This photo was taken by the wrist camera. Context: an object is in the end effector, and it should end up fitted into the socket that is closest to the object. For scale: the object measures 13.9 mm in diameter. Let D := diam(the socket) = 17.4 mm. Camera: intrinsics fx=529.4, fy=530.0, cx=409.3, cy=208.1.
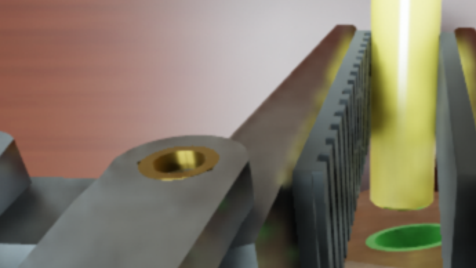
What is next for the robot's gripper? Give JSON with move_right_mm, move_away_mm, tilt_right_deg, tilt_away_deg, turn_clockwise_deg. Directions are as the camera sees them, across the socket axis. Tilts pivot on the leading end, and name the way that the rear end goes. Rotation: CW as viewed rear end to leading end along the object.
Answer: {"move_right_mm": 1.8, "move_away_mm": -0.3, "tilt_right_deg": -8, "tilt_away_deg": 5, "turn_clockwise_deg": 0}
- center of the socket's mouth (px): x=412, y=236
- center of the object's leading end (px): x=401, y=207
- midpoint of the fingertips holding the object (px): x=404, y=83
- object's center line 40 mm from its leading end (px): x=406, y=16
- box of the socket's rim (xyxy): [374, 225, 451, 248]
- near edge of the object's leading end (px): x=402, y=216
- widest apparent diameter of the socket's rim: 77 px
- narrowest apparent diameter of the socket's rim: 21 px
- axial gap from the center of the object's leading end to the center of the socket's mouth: 6.8 mm
